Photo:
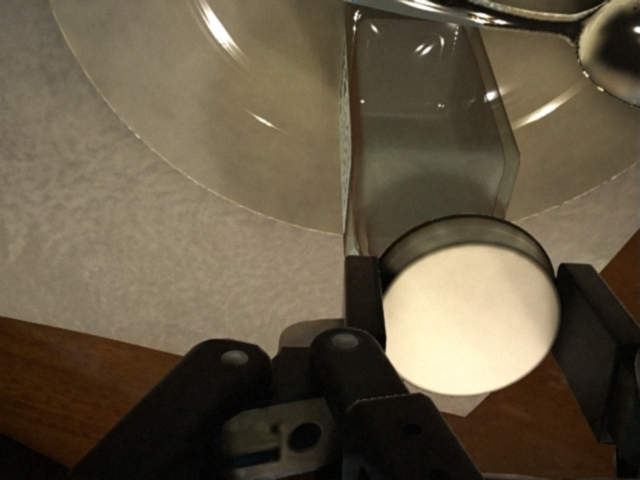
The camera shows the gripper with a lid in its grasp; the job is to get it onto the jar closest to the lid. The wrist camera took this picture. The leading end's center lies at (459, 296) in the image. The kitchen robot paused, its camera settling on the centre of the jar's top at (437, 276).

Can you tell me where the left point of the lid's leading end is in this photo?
(367, 313)
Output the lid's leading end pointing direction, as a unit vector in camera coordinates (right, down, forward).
[0.01, -0.47, 0.88]
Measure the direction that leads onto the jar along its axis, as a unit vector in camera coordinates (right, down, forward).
[0.00, -0.68, 0.73]
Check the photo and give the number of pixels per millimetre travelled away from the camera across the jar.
2.9
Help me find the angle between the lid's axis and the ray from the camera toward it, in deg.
34°
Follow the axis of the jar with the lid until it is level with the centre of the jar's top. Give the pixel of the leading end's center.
(455, 273)
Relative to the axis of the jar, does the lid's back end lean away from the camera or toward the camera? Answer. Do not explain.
Toward
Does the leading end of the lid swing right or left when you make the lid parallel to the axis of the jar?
Right
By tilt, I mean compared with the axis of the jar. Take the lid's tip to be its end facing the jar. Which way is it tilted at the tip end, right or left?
left
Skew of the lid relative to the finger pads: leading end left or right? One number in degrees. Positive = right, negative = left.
-1
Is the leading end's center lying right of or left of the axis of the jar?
Right
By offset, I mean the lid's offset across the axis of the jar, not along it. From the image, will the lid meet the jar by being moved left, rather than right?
Yes
